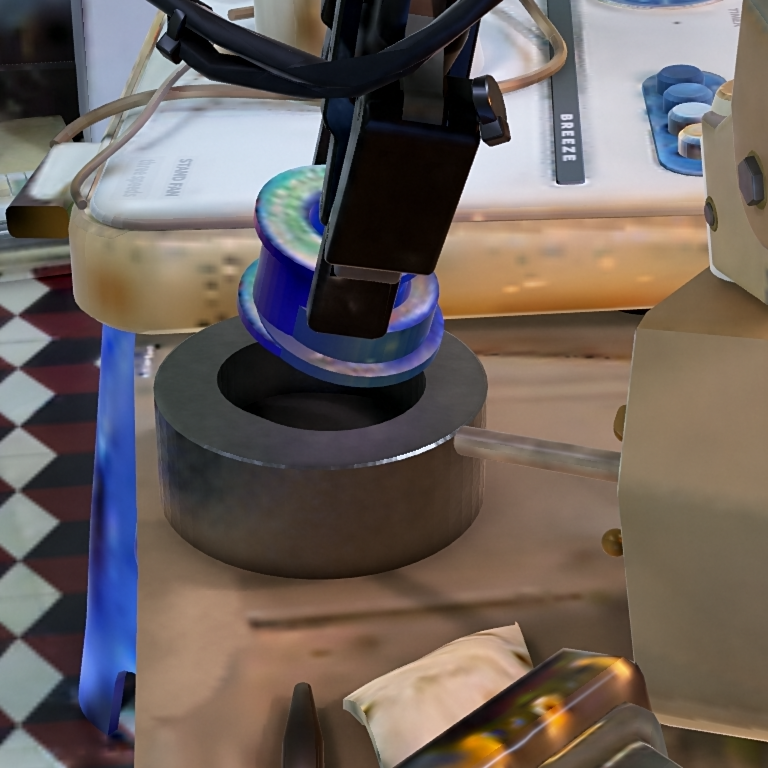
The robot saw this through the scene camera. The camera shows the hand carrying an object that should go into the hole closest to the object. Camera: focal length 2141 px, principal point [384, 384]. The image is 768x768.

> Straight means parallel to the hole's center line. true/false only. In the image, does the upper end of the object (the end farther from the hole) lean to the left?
false
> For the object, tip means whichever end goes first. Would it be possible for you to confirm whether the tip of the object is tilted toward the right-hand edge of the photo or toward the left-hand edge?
It is tilted toward the left-hand edge.
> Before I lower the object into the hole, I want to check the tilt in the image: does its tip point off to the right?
No
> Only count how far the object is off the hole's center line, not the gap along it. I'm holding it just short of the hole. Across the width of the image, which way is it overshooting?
To the right.
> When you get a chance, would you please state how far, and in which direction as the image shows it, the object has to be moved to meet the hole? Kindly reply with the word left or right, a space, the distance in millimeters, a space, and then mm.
left 5 mm
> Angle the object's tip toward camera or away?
toward
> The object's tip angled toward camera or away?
away
